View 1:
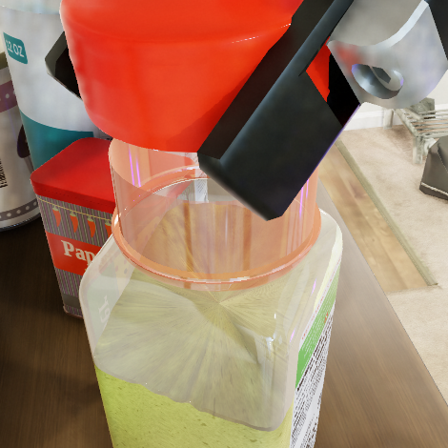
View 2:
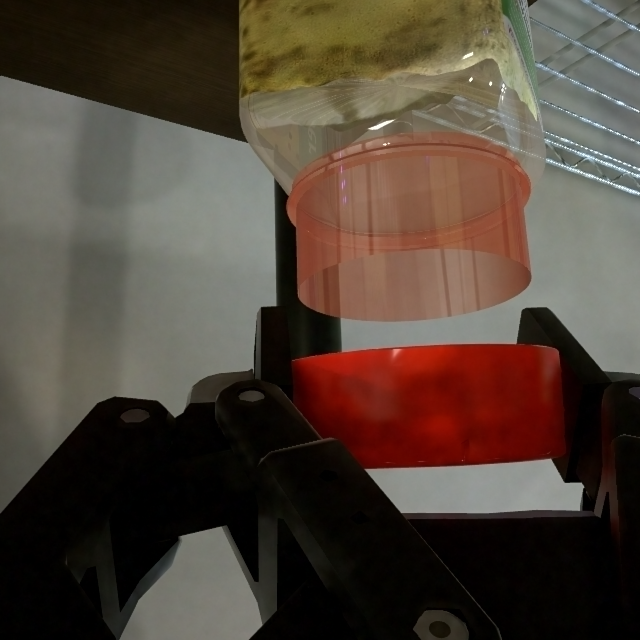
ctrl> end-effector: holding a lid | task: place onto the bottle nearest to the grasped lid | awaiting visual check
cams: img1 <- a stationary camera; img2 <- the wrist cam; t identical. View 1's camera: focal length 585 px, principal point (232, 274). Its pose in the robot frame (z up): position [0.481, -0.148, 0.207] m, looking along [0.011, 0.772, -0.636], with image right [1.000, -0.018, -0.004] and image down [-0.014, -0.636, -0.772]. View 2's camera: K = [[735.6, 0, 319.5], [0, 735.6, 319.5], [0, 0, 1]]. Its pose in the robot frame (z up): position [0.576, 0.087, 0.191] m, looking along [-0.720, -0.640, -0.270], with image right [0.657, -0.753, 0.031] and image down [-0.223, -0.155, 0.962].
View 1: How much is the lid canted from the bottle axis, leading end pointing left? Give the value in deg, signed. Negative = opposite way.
-5
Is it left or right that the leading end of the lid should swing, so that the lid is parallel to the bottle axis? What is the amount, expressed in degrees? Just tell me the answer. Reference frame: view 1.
5 deg left
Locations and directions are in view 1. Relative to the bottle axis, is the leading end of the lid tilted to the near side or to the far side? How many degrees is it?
5 deg to the far side
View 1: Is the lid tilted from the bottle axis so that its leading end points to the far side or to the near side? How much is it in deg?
5 deg to the far side
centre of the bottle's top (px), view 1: (216, 212)
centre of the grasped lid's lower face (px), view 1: (213, 81)
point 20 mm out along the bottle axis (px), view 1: (214, 138)
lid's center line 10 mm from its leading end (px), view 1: (208, 34)
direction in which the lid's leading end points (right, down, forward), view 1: [0.09, 0.71, 0.70]
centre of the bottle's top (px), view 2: (407, 209)
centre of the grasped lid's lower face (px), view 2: (417, 360)
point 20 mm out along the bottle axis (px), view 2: (413, 298)
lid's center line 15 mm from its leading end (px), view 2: (421, 434)
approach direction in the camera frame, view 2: [-0.03, -0.96, 0.27]
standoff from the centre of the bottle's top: 33 mm
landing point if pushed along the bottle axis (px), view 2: (406, 209)
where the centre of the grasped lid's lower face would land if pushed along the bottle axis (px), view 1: (216, 212)
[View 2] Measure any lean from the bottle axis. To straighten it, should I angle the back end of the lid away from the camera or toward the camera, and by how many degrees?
Toward the camera, 7 degrees
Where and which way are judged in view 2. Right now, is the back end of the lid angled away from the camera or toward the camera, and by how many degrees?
Away from the camera, 7 degrees
